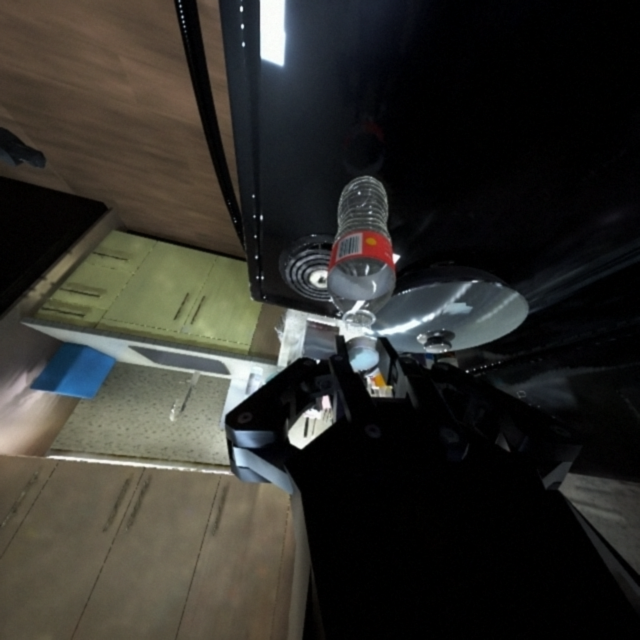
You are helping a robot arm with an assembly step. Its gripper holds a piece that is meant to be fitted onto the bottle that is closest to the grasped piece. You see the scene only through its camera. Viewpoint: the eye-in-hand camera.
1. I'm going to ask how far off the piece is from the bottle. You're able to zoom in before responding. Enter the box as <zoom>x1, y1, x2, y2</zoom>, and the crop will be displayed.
<zoom>310, 310, 410, 410</zoom>
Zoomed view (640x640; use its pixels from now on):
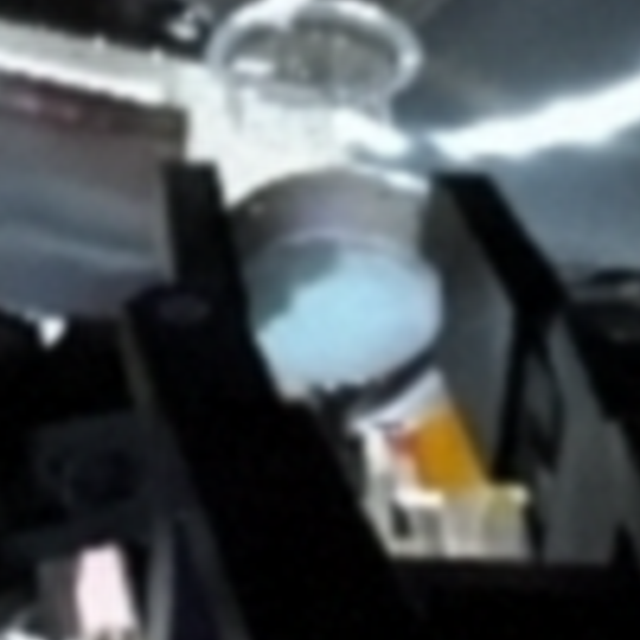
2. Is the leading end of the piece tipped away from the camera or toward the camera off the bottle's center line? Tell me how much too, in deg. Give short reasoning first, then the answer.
If it were straight, the piece would be seen about 68° from end-on
It's seen about 47° from end-on
Its tail end leans 68 - 47 = 21° toward the camera, so its leading end points away from the camera
Answer: away, 21°
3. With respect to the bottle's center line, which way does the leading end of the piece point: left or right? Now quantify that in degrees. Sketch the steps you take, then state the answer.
Leading end at (319, 248)
10 mm back along its center line: (330, 309)
If it were straight, that would be at (318, 324)
The difference has a component of 11.6 px right
At about 8.47 px/mm, that's 11.6 / 8.47 = 1.4 mm
Its tail end leans asin(1.4 / 10) = 8° that way, so its leading end points left
Answer: left, 8°
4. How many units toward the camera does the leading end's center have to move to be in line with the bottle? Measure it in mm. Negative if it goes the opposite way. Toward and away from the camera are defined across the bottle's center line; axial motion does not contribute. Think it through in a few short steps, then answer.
Leading end at (319, 248), bottle at (308, 124)
Gap along the axis ≈ 18.7 mm
Pushed straight on, it lands at (321, 115)
Its miss has a component of 8.6 px toward the camera
Scale that way ≈ 3.48 px/mm
Offset = 8.6 / 3.48 = 2.5 mm
Answer: -2.5
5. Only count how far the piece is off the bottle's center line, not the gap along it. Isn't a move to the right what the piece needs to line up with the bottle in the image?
No
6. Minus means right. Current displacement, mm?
-1.7 mm
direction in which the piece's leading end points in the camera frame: [0.02, -0.63, 0.78]
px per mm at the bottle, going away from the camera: 3.4
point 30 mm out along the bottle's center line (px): (304, 341)
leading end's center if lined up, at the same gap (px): (305, 254)
